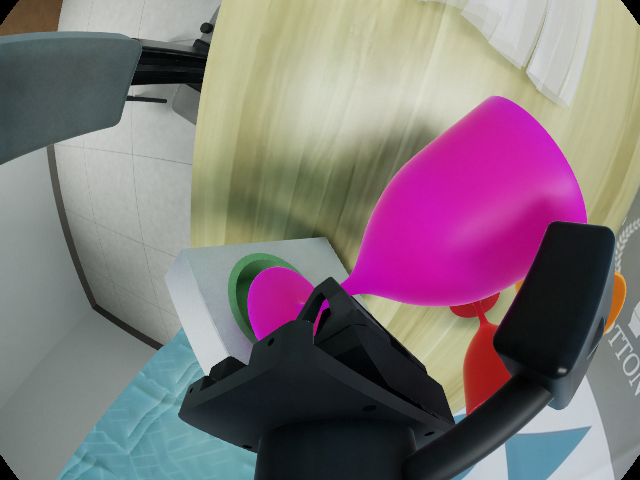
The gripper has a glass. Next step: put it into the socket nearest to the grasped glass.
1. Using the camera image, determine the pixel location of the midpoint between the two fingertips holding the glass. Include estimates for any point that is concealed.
[330, 288]

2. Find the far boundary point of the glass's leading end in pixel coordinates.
[320, 298]

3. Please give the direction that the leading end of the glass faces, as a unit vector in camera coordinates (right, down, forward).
[-0.71, 0.51, 0.48]

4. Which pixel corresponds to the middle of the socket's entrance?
[281, 303]

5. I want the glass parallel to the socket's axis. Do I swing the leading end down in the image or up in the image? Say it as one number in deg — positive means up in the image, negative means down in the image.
-3

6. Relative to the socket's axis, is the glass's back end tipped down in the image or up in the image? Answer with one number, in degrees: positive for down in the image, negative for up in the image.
3

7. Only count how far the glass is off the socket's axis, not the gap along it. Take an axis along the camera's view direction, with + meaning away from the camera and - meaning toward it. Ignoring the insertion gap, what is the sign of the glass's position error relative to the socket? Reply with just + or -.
-

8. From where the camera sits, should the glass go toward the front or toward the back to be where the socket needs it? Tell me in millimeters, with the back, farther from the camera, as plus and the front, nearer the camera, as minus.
+16 mm

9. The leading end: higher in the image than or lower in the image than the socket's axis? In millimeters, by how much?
13 mm lower

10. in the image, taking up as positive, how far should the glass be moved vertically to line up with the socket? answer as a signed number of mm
+13 mm

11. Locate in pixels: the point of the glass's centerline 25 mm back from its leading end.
[320, 303]

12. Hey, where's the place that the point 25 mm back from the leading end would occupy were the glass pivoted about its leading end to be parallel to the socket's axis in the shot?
[319, 301]

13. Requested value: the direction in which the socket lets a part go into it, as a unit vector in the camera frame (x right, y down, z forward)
[-0.69, 0.55, 0.47]
